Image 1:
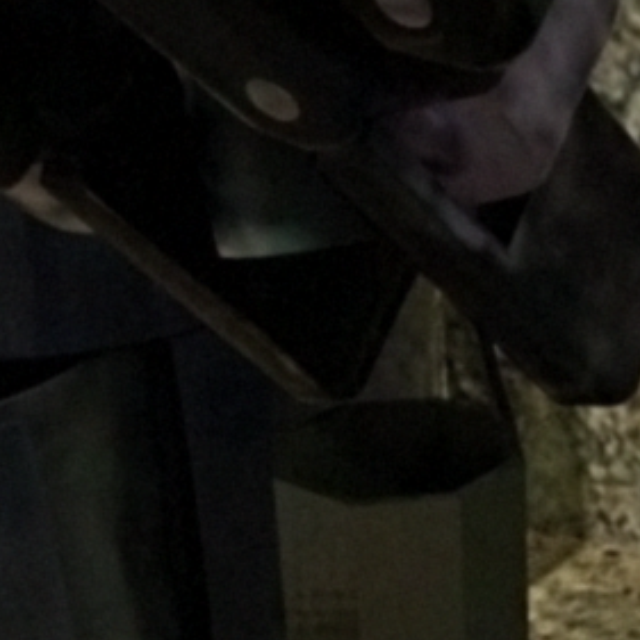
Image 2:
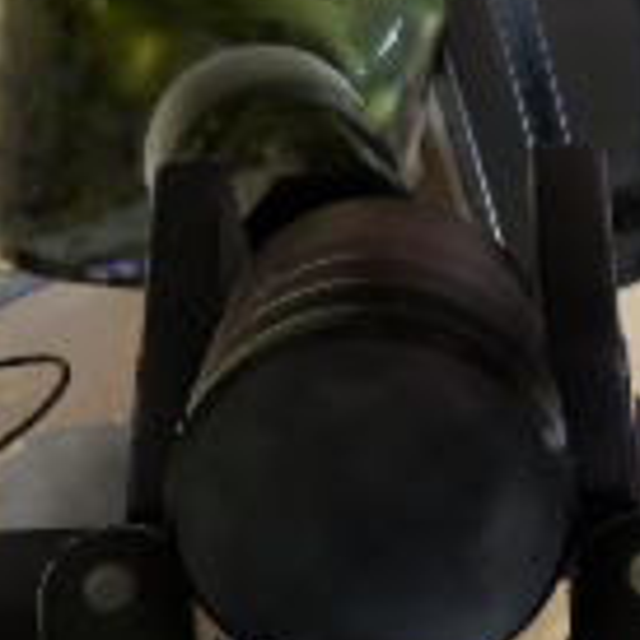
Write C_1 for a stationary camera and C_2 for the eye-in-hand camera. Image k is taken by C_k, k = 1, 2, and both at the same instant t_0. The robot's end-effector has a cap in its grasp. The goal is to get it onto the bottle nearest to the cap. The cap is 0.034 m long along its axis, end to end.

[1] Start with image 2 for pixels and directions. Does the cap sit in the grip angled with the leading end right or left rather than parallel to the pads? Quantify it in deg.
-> 0 deg
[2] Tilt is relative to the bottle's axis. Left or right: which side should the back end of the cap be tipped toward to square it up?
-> Right
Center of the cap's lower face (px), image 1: (386,219)
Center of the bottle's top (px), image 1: (398,448)
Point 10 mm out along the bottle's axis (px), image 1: (393,352)
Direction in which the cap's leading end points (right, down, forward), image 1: [0.18, 0.94, 0.30]
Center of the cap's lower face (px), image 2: (384,351)
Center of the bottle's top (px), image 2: (334,274)
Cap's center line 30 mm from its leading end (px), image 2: (373,494)
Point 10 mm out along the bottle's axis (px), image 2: (354,305)
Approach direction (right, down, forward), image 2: [-0.25, -0.36, 0.90]
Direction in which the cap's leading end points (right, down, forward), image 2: [0.01, -0.36, 0.93]
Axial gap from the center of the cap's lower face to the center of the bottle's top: 23.0 mm
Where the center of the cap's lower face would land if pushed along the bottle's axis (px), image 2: (334,273)
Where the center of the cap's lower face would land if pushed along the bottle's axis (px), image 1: (398,447)
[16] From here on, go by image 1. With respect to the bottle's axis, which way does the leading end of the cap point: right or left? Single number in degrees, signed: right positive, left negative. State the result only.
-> +10
